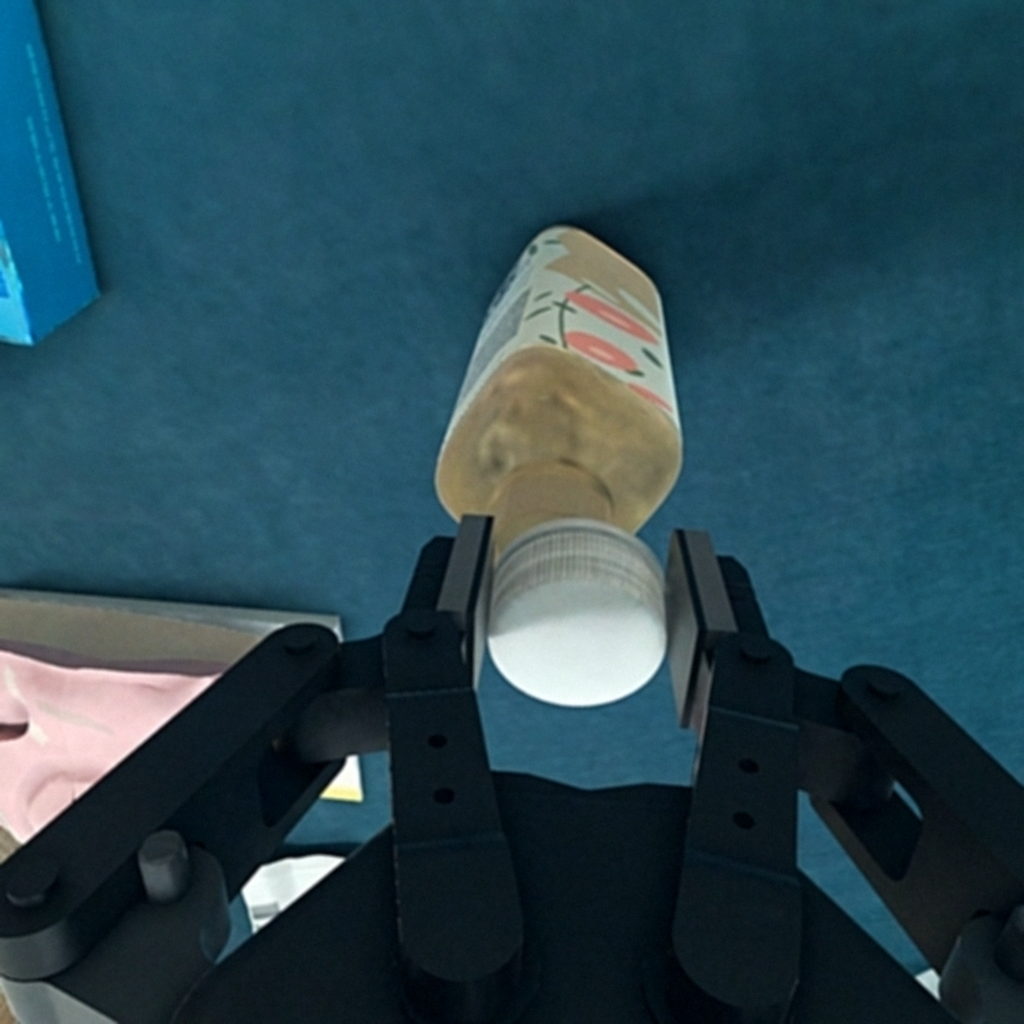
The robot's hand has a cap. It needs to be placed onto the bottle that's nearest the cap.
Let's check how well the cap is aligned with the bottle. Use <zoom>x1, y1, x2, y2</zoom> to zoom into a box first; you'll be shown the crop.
<zoom>410, 400, 720, 710</zoom>
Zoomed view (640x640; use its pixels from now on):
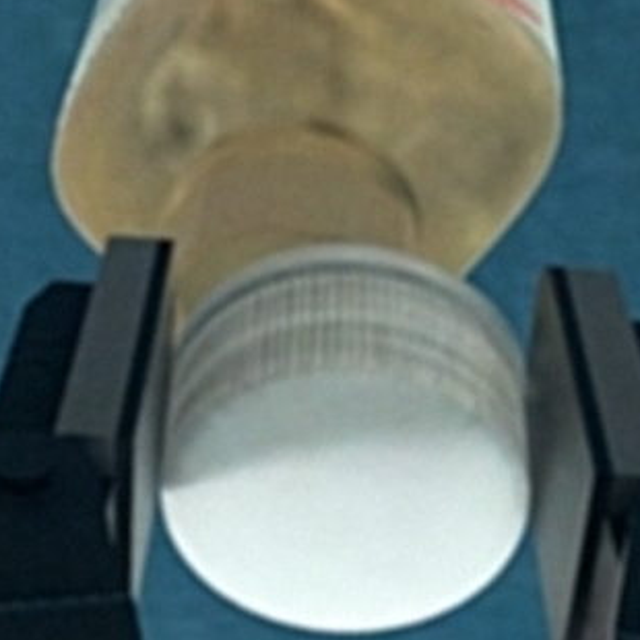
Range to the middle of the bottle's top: 19.9 cm
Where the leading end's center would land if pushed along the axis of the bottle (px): [348, 319]
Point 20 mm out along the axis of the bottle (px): [270, 455]
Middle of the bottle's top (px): [282, 342]
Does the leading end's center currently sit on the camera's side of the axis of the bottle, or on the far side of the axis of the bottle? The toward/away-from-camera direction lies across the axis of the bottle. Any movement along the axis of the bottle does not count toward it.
Camera's side
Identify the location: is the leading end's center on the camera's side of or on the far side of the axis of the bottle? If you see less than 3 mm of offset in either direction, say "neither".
Camera's side
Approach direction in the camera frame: [0.09, -0.54, 0.84]
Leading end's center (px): [345, 387]
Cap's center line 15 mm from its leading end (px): [343, 484]
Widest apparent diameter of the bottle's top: 279 px
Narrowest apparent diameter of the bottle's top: 224 px
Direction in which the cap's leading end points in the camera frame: [0.07, -0.57, 0.82]
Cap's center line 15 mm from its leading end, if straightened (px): [340, 479]
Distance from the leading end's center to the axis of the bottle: 8.3 mm
